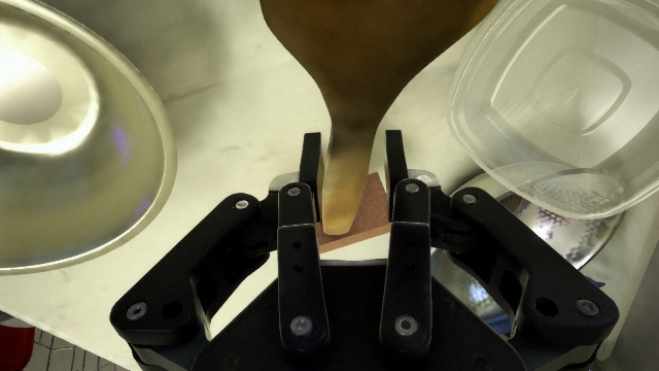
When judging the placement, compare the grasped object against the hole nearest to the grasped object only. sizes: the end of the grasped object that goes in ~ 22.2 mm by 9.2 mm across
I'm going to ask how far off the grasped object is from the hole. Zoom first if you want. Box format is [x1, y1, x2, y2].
[270, 170, 380, 280]
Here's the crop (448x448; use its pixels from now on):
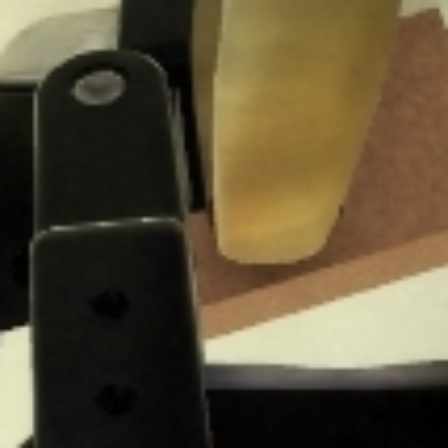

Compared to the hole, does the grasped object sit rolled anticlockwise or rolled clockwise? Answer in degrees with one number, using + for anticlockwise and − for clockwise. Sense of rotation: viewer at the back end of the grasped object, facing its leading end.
-15

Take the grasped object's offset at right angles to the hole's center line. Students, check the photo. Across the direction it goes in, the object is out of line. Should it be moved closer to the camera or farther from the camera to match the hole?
Farther

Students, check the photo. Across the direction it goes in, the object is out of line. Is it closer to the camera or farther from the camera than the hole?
Closer

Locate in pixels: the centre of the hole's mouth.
[274, 209]

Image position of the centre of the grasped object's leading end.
[269, 241]

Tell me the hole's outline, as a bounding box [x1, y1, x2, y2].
[205, 165, 343, 253]

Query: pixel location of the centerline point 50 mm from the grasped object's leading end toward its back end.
[282, 169]

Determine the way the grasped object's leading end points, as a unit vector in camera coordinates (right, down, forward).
[-0.03, 0.34, 0.94]

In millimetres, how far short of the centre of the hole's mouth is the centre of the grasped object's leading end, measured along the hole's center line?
Unclear from this far: about 0 to 24 mm. A closer look would settle it.

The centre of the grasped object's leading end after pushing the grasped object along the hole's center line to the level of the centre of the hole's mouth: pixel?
[268, 244]

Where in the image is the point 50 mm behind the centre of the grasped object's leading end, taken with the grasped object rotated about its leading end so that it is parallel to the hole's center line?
[279, 164]
